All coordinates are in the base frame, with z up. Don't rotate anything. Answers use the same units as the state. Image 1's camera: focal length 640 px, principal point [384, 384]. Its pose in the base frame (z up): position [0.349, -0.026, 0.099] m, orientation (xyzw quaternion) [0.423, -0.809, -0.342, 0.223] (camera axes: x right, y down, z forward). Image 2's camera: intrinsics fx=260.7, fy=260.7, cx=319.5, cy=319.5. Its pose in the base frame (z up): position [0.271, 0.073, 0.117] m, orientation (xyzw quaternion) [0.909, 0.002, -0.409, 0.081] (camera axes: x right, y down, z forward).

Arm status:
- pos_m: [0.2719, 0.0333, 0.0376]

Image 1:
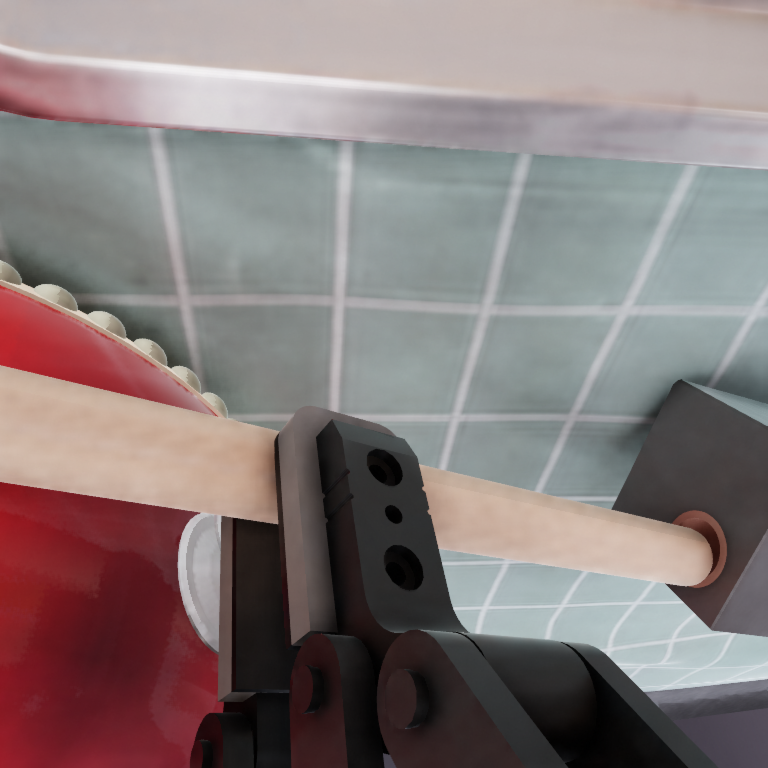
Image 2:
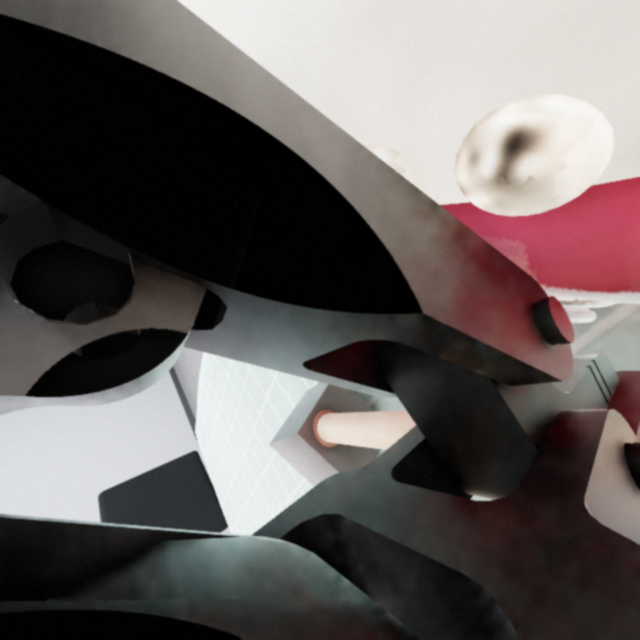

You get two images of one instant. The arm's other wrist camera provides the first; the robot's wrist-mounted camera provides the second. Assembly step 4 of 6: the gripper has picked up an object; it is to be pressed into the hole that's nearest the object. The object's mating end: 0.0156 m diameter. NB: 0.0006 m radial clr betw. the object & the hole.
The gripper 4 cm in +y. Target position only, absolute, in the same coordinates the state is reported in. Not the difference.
[0.2719, 0.0733, 0.0376]
